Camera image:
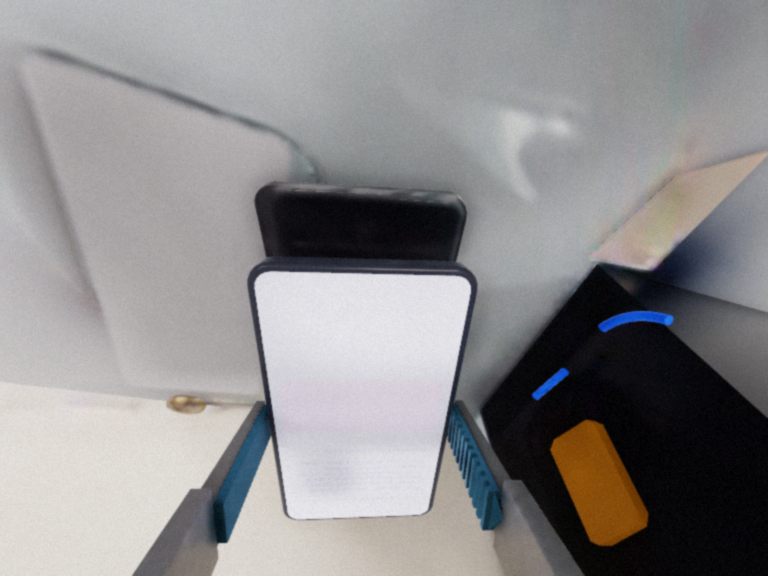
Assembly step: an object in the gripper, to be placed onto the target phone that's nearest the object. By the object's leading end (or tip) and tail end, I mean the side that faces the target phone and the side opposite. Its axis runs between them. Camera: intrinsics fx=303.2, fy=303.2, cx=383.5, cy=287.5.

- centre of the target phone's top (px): [362, 350]
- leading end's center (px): [361, 409]
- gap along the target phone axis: 32.5 mm
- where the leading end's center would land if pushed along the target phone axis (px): [362, 355]
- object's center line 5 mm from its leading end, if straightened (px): [361, 419]
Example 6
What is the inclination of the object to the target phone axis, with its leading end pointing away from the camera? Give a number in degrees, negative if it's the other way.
12
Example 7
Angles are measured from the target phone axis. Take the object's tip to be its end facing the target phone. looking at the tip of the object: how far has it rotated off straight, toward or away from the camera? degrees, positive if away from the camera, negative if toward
+12°
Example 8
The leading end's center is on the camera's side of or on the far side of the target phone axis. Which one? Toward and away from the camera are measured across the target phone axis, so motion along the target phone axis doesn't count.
far side
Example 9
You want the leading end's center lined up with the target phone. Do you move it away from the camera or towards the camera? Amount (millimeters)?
4.2 mm towards
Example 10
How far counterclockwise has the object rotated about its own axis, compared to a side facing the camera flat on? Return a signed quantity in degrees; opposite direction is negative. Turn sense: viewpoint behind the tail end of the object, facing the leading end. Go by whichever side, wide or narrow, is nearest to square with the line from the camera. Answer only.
-1
